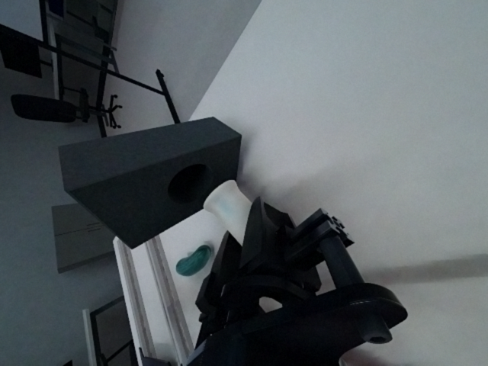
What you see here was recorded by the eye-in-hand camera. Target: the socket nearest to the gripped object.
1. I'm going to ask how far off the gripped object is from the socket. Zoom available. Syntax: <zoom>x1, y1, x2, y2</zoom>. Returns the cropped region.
<zoom>150, 140, 270, 260</zoom>
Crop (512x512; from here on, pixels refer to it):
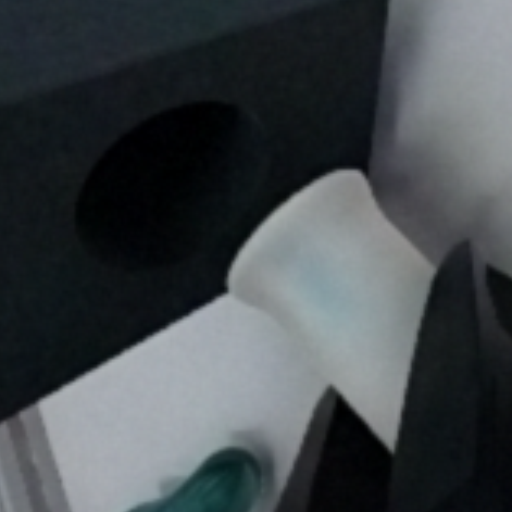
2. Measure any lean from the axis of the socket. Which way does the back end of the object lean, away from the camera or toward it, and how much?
Away from the camera, 13 degrees.
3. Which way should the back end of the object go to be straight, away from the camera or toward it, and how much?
Toward the camera, 13 degrees.
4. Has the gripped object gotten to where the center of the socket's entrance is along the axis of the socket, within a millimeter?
No
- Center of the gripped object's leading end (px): (296, 230)
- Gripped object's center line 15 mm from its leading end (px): (355, 294)
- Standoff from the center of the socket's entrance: 12.5 mm
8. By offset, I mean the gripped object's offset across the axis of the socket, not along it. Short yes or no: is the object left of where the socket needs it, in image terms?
No
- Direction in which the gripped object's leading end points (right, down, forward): [-0.69, -0.68, 0.25]
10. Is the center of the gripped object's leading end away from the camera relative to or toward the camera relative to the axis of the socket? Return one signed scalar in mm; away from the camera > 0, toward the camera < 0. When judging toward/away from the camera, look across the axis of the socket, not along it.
+12.1
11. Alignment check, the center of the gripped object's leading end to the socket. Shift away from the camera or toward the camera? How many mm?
Toward, 12.1 mm
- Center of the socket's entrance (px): (182, 190)
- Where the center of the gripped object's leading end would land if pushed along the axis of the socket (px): (256, 188)
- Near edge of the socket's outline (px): (125, 134)
